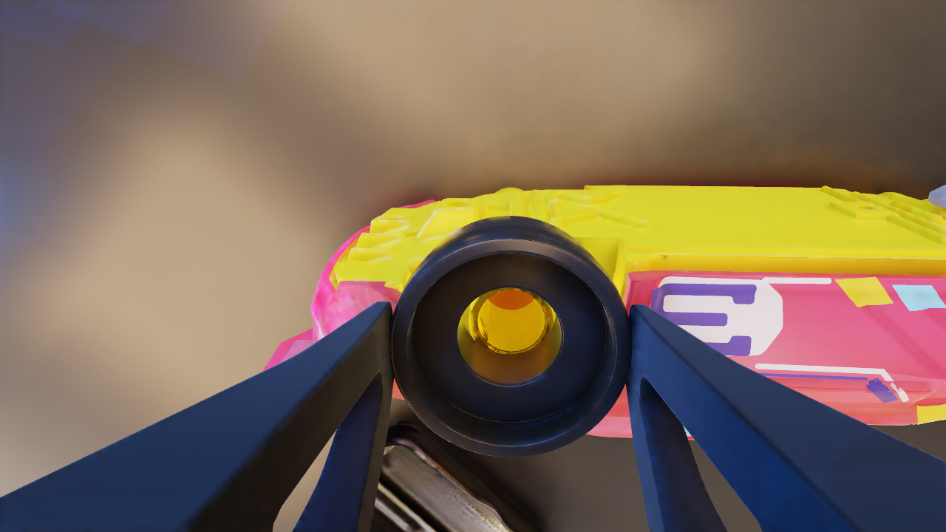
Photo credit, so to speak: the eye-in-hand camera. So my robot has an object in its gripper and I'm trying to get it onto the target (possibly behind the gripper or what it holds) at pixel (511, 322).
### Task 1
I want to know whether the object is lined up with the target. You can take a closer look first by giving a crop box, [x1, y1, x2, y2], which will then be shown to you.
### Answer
[400, 170, 690, 460]
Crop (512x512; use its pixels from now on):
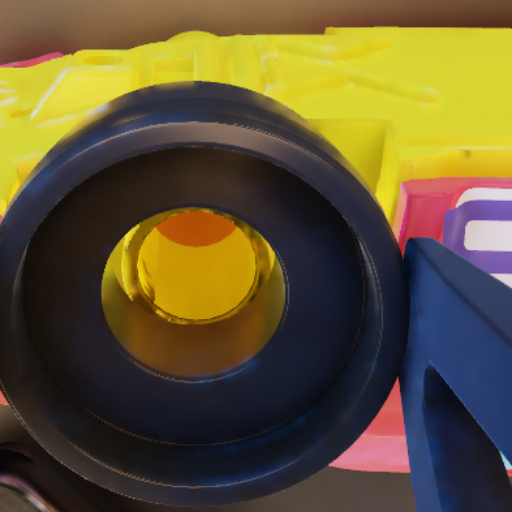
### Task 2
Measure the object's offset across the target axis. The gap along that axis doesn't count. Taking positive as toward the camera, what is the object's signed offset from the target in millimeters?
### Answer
+4.7 mm
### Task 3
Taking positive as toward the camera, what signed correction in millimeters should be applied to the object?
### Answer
-4.7 mm
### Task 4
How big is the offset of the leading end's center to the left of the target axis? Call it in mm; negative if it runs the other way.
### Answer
0.6
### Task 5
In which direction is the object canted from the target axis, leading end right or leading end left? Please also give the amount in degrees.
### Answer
0°
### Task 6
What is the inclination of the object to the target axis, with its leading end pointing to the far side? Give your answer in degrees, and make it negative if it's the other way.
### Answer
2
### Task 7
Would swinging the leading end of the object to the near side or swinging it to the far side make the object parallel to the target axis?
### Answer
near side
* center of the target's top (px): (196, 269)
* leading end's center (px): (192, 247)
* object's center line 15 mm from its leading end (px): (192, 294)
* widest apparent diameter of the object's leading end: 345 px
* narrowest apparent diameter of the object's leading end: 321 px
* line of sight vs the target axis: 24°
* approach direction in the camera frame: [0.06, -0.33, 0.94]
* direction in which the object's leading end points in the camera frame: [0.05, -0.29, 0.95]
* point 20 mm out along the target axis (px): (197, 341)
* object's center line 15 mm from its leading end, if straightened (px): (192, 299)
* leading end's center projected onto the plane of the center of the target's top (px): (192, 237)
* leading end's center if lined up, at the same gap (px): (196, 281)
